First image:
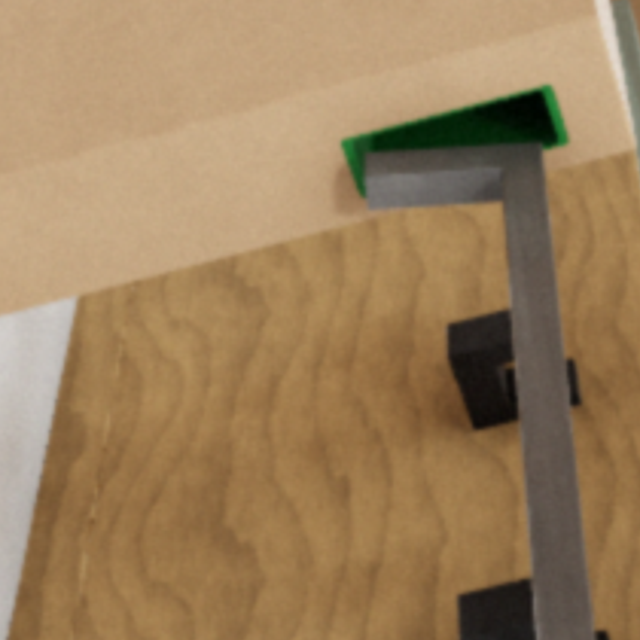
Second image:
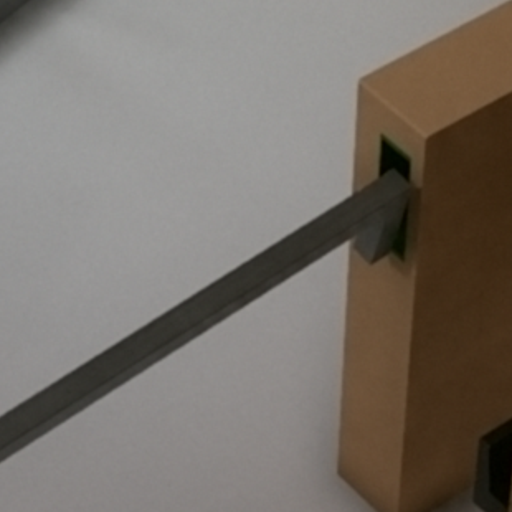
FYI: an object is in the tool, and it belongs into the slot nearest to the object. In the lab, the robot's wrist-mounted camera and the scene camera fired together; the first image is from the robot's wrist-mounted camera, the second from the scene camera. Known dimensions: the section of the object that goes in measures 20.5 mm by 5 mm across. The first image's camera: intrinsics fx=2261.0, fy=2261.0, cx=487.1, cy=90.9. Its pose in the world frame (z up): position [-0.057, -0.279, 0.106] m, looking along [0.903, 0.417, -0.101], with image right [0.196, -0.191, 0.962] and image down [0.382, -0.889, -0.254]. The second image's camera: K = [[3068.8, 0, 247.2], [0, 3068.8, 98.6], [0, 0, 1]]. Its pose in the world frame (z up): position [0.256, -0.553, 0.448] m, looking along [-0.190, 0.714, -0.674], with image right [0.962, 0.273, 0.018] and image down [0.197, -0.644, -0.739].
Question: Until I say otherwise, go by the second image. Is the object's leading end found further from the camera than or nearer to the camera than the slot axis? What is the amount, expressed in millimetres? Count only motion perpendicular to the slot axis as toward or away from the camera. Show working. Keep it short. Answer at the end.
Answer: The second image: leading end at (392, 210), slot at (392, 198)
The first image: leading end at (454, 163), slot at (455, 142)
Let g be the gap along the axis, d the offset away from the second image's camera, and s the offset downward in the second image
s ≈ 1.9 mm
In the second image it looks 1.1 mm out along the axis: 0.87 g + 0.49 d = 1.1
In the first image it looks -0.2 mm across the axis (right is positive): -0.92 d - 0.4 s = -0.2
Solving: g = 1.6 mm, d = -0.6 mm
Answer: Nearer, 0.6 mm
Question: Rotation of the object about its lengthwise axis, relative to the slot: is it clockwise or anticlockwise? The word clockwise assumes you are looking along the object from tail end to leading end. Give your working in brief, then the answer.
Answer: Across its leading end, its midline runs from (383, 201) to (402, 220)
Matched to the slot, that would run from (382, 203) to (402, 218)
So it's rolled about 13° clockwise
Answer: Clockwise
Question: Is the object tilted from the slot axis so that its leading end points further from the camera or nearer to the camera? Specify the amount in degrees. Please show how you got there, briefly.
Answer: Leading end at (392, 210)
50 mm back along its center line: (174, 350)
If it were straight, that would be at (163, 337)
The difference has a component of 2.8 px nearer to the camera
At about 2.47 px/mm, that's 2.8 / 2.47 = 1.1 mm
Its tail end leans asin(1.1 / 50) = 1° that way, so its leading end points further from the camera
Answer: Further, 1°
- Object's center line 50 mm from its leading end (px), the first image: (468, 456)
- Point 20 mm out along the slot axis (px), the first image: (460, 236)
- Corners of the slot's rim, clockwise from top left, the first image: (350, 140), (542, 89), (559, 143), (369, 193)
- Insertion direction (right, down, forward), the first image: [-0.04, -0.49, 0.87]
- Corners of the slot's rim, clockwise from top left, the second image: (381, 138), (410, 162), (403, 257), (375, 233)
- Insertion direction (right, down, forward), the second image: [0.79, -0.40, 0.46]
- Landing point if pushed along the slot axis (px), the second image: (399, 207)
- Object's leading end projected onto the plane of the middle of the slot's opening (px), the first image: (454, 156)
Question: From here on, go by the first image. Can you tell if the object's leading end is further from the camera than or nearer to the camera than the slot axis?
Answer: Further
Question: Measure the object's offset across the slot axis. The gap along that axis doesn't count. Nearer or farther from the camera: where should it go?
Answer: nearer
